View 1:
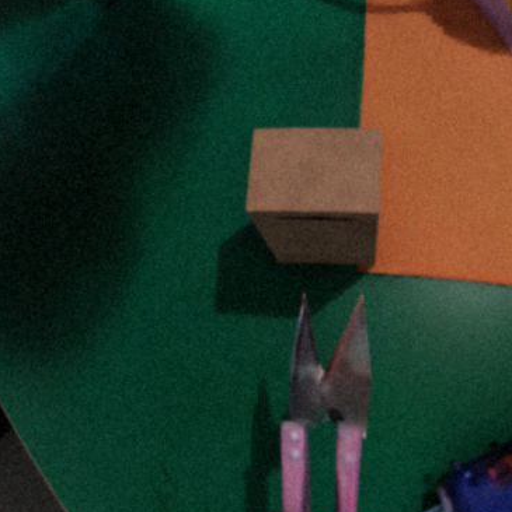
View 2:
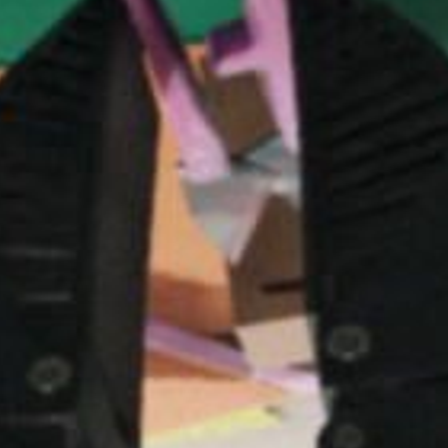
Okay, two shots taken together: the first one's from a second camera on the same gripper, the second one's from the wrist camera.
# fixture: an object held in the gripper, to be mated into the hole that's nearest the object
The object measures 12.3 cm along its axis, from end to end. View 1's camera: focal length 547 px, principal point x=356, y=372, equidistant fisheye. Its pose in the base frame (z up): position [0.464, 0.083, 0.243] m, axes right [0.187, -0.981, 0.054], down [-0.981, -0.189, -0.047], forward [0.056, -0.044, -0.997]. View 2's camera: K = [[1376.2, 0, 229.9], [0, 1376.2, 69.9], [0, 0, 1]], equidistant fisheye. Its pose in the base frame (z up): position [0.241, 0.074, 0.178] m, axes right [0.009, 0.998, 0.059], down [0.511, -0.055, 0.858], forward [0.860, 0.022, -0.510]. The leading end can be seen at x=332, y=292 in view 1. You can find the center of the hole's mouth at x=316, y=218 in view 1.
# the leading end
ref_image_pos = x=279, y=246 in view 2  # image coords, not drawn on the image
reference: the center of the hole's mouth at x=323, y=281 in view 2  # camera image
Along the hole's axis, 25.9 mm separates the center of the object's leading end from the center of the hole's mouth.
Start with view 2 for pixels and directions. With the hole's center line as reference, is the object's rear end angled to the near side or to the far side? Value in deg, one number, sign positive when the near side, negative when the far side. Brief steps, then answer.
If it were straight, the object would be seen about 24° from end-on
It's seen about 24° from end-on
Its rear end leans 24 - 24 = 0°
Answer: 0
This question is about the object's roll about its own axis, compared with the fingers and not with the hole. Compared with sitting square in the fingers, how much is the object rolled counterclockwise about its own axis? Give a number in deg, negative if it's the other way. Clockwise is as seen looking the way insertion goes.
15
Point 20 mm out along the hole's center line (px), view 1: x=313, y=275
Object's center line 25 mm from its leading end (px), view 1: x=330, y=368
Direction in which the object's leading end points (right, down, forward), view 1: [0.03, -1.00, 0.05]
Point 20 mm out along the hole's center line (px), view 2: x=314, y=247
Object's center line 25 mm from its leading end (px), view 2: x=261, y=195
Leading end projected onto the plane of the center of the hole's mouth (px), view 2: x=294, y=291
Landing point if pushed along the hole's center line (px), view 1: x=336, y=217
